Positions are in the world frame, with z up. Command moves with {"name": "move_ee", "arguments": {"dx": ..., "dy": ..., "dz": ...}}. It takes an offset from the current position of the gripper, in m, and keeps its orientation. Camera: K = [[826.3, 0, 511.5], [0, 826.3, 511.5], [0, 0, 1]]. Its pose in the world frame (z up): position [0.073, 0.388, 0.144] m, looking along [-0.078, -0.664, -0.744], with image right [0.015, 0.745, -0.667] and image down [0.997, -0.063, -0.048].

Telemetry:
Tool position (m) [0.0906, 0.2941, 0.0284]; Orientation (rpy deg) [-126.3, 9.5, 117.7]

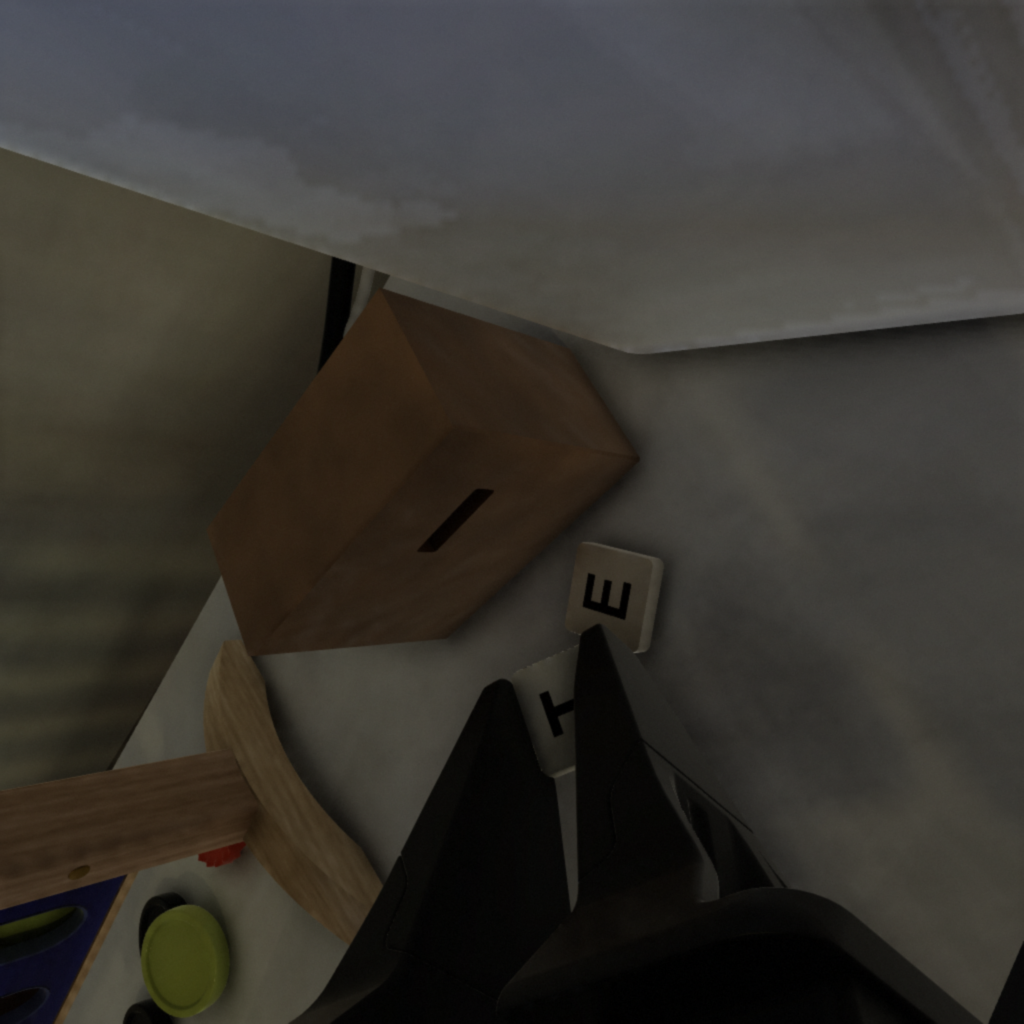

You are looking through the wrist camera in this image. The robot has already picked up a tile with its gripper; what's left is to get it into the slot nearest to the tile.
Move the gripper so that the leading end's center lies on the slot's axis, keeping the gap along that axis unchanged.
{"name": "move_ee", "arguments": {"dx": 0.0006, "dy": -0.0009, "dz": 0.0085}}
